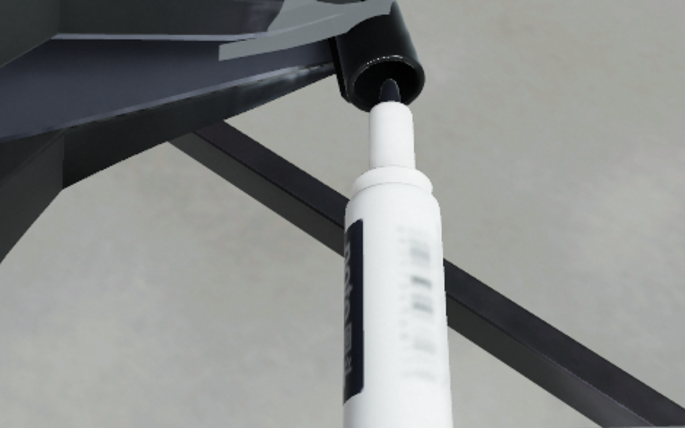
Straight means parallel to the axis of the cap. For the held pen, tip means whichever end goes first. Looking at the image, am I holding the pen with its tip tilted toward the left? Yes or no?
No
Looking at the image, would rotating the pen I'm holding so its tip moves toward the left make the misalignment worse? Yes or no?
No
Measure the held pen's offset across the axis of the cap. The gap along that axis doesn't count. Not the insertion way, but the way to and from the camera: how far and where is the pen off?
4.3 mm too close to the camera
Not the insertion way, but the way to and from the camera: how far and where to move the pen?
4.3 mm farther from the camera
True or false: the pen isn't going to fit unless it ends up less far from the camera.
False
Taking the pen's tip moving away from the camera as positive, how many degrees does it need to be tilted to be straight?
3°
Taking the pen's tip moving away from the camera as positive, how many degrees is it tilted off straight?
-3°
